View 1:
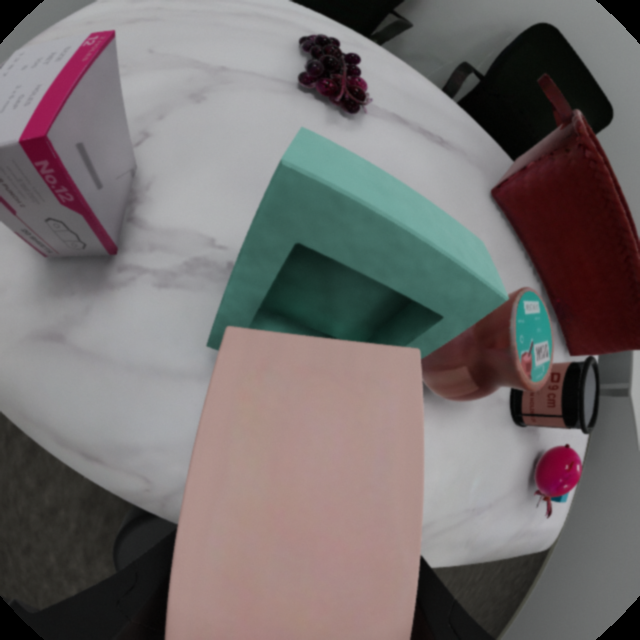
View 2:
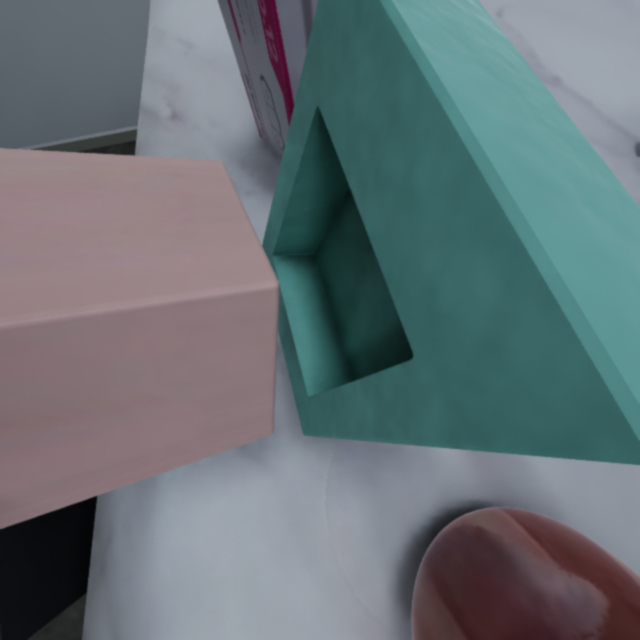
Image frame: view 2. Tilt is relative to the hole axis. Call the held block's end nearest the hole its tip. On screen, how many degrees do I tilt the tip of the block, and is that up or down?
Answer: 2°, down
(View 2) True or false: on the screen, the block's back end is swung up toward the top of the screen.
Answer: False
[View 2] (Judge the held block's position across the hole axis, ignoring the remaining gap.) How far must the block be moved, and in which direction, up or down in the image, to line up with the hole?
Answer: 3.1 mm up
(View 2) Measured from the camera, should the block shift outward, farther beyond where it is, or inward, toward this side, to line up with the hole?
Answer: Inward
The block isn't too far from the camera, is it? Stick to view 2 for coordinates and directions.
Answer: Yes, it is.
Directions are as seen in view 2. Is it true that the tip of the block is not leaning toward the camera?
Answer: No
